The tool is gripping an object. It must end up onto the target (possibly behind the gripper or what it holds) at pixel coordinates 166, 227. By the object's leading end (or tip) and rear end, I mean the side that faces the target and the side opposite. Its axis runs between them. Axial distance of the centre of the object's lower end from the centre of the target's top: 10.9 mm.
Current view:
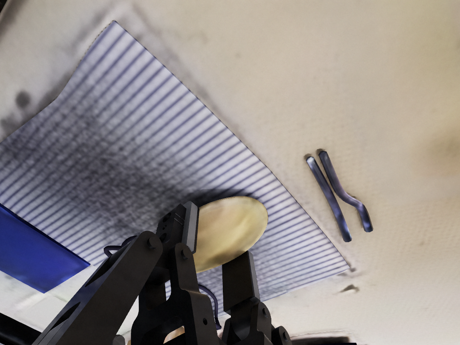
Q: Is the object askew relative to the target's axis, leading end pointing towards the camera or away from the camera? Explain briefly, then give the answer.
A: Leading end at (213, 233)
10 mm back along its center line: (214, 244)
If it were straight, that would be at (211, 245)
The difference has a component of 1.9 px towards the camera
At about 1.08 px/mm, that's 1.9 / 1.08 = 1.8 mm
Its rear end leans asin(1.8 / 10) = 10° that way, so its leading end points away from the camera
Final answer: away

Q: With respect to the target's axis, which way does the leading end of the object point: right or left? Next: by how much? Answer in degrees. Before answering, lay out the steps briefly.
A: Leading end at (213, 233)
10 mm back along its center line: (214, 244)
If it were straight, that would be at (211, 245)
The difference has a component of 2.8 px right
At about 1.6 px/mm, that's 2.8 / 1.6 = 1.7 mm
Its rear end leans asin(1.7 / 10) = 10° that way, so its leading end points left
Final answer: 10° left

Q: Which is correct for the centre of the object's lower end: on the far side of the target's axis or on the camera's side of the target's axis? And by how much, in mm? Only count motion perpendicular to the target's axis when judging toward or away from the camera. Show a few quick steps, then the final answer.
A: Leading end at (213, 233), target at (166, 227)
Gap along the axis ≈ 10.9 mm
Pushed straight on, it lands at (215, 221)
Its miss has a component of 17.9 px towards the camera
Scale that way ≈ 1.0 px/mm
Offset = 17.9 / 1.0 = 17.9 mm
Final answer: 17.9 mm to the camera's side

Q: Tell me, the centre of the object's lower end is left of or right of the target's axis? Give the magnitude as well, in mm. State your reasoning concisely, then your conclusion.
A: Leading end at (213, 233), target at (166, 227)
Gap along the axis ≈ 10.9 mm
Pushed straight on, it lands at (215, 221)
Its miss has a component of 45.7 px right
Scale that way ≈ 1.43 px/mm
Offset = 45.7 / 1.43 = 32.0 mm
Final answer: 32.0 mm right
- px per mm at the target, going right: 1.4
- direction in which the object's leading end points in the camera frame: [-0.13, -0.46, 0.88]
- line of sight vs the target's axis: 49°
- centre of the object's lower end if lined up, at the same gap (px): (161, 238)
